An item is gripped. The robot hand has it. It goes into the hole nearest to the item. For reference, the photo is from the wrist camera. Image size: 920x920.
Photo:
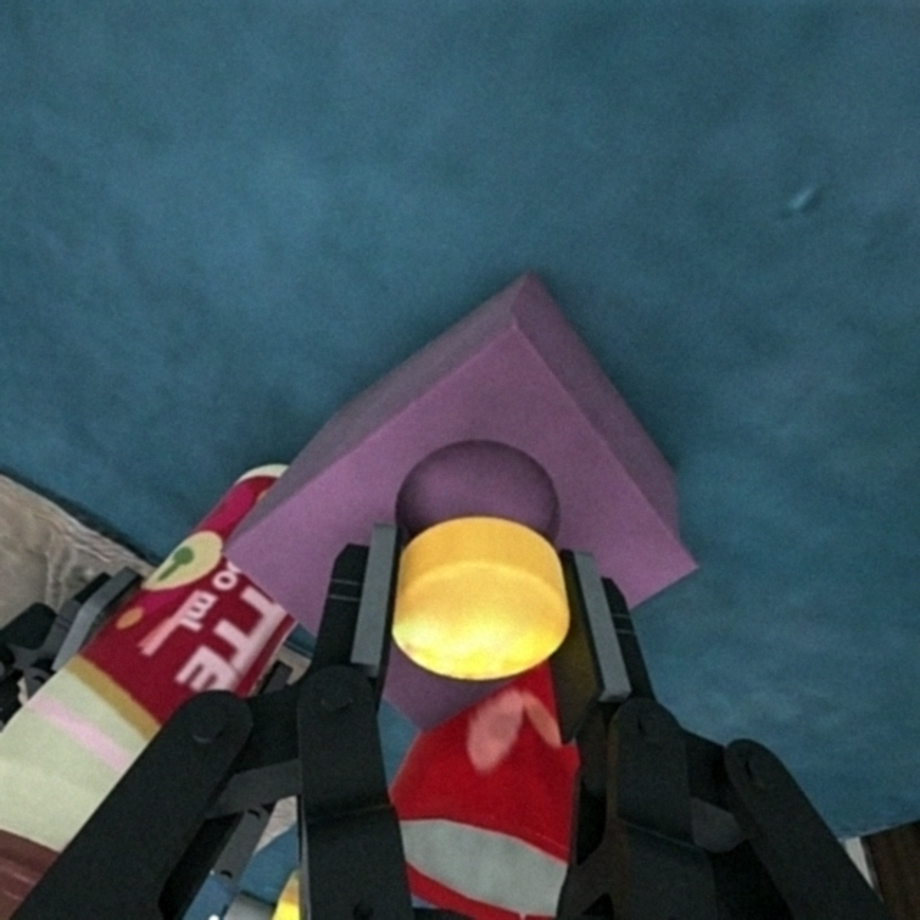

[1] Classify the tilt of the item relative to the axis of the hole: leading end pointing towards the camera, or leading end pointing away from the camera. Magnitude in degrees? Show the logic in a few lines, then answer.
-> If it were straight, the item would be seen about 34° from end-on
It's seen about 48° from end-on
Its rear end leans 48 - 34 = 14° away from the camera, so its leading end points towards the camera
Answer: towards, 14°

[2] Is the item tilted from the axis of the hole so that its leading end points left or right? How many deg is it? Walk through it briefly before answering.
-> Leading end at (479, 571)
10 mm back along its center line: (481, 606)
If it were straight, that would be at (481, 597)
The difference has a component of 1.6 px left
At about 4.53 px/mm, that's 1.6 / 4.53 = 0.4 mm
Its rear end leans asin(0.4 / 10) = 2° that way, so its leading end points right
Answer: right, 2°

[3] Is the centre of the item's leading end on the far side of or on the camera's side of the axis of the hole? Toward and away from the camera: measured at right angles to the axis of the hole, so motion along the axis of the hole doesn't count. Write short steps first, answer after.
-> Leading end at (479, 571), hole at (478, 517)
Gap along the axis ≈ 19.5 mm
Pushed straight in, it lands at (475, 530)
Its miss has a component of 12.9 px away from the camera
Scale that way ≈ 3.31 px/mm
Offset = 12.9 / 3.31 = 3.9 mm
Answer: far side
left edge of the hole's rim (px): (394, 525)
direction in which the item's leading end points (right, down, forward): [-0.01, -0.60, 0.80]
